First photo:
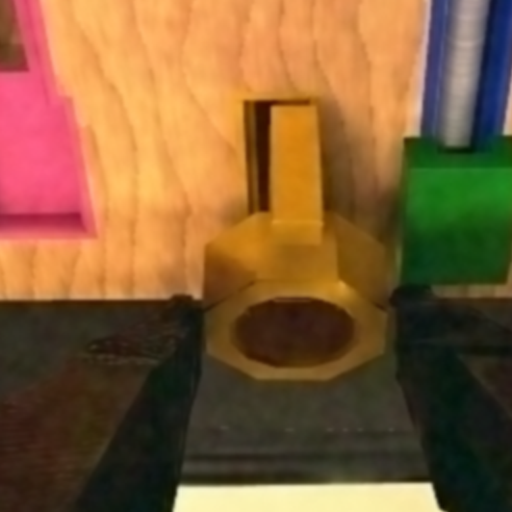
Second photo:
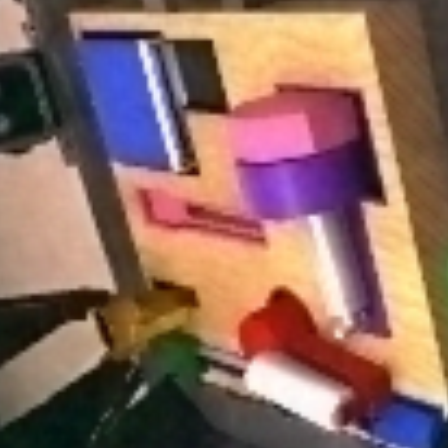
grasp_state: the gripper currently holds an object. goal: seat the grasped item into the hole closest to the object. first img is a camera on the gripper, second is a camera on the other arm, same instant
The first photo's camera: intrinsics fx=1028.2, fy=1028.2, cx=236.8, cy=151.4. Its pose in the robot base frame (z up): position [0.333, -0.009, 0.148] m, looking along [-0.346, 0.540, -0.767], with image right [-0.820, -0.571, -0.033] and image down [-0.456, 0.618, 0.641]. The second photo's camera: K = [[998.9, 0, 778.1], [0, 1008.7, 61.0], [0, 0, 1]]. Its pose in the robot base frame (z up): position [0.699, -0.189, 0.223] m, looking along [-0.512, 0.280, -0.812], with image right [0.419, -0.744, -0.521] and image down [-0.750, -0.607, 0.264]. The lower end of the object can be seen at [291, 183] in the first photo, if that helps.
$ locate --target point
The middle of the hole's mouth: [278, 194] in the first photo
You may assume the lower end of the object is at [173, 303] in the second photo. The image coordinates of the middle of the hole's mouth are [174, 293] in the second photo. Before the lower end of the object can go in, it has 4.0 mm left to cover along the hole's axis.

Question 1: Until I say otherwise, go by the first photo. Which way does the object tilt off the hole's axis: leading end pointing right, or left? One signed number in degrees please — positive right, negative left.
-1
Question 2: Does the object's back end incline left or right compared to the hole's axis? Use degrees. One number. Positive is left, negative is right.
-1
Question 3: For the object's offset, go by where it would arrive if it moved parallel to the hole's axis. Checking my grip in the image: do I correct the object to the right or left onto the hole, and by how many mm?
Left, 2 mm
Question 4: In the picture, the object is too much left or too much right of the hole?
Too much right
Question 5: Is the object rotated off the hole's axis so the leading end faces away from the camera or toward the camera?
toward
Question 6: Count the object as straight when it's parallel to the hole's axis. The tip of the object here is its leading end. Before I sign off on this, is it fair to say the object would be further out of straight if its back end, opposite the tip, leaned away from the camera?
Yes
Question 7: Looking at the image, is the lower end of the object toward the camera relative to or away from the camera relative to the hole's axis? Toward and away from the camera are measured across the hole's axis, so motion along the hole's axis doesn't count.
toward
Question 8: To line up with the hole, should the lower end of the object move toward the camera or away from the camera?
away
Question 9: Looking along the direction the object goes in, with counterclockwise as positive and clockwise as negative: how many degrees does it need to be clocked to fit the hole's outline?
2°
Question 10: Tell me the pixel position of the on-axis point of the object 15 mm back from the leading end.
[293, 259]
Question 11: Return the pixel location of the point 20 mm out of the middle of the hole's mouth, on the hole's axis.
[278, 282]
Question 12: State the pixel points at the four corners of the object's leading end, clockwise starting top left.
[270, 104], [318, 104], [309, 251], [268, 251]
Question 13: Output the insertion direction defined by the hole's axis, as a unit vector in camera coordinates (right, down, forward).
[0.03, -0.64, 0.77]
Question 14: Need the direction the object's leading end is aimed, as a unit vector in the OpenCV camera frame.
[0.02, -0.74, 0.67]
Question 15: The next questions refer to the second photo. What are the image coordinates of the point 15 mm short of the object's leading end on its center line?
[137, 318]
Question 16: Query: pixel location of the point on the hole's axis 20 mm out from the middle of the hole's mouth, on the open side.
[129, 313]
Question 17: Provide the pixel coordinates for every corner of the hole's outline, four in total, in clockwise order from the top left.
[150, 277], [194, 289], [199, 309], [156, 296]
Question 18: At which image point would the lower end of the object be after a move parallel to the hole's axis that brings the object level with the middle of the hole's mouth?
[182, 299]
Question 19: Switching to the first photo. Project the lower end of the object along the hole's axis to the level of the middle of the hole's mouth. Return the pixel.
[291, 167]
